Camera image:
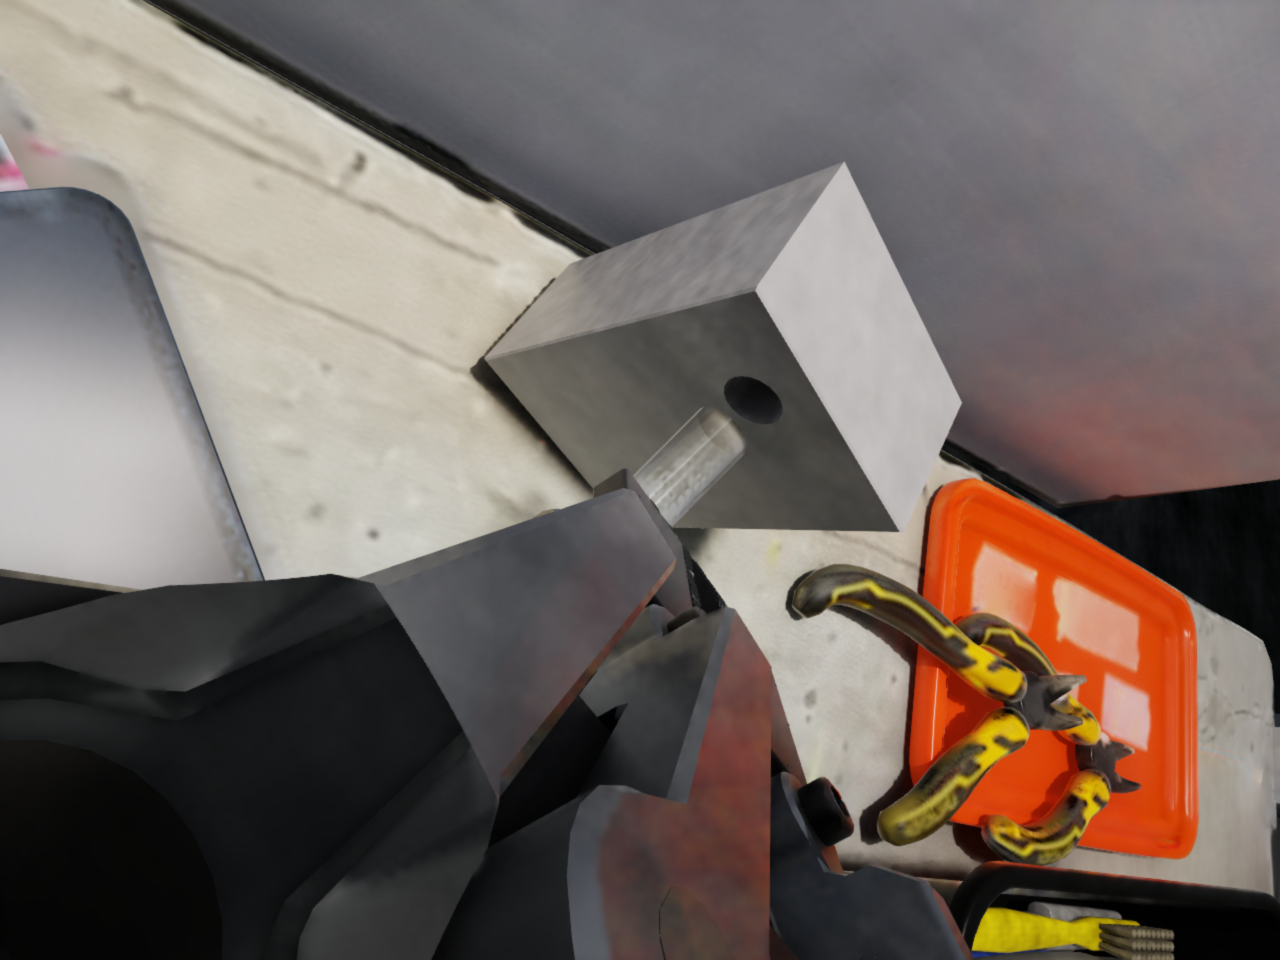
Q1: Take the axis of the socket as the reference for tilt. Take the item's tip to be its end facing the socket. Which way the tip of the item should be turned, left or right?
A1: It should be turned to the left.
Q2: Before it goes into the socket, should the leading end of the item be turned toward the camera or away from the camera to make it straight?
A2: away
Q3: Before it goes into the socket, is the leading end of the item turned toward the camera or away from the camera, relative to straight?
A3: toward
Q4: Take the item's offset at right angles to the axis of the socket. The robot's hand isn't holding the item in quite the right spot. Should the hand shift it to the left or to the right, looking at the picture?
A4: It should shift it to the right.
